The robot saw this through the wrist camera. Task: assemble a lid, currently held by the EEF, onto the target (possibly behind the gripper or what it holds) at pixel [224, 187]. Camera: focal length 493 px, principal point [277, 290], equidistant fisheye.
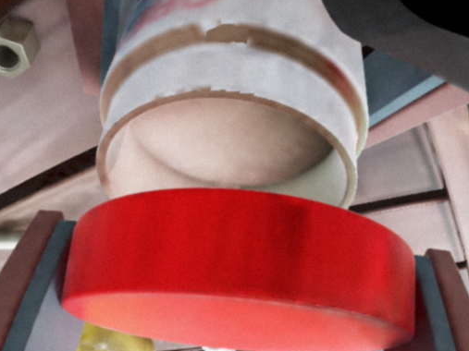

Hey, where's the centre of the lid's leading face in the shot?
[243, 258]

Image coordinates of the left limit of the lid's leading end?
[80, 242]

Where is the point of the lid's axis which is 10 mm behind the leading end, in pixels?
[237, 317]

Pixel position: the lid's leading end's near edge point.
[256, 188]

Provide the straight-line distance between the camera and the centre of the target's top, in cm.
9.6 cm

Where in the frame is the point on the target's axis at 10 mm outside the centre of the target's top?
[219, 231]

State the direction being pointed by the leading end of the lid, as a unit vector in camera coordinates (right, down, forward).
[0.07, -0.97, 0.23]

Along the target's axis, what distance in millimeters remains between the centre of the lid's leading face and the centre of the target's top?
17.9 mm

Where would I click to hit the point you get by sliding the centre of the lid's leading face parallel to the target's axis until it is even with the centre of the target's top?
[250, 172]

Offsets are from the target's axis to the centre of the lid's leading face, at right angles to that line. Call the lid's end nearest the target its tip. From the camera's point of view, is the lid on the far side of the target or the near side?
The near side

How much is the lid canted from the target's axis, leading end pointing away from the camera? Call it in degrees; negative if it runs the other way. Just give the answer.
-11.0

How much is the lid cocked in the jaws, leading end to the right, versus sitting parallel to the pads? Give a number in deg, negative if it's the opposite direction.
0.2

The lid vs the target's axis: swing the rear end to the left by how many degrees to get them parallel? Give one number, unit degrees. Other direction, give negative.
-0.4

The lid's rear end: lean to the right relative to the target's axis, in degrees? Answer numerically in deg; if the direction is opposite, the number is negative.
-0.4
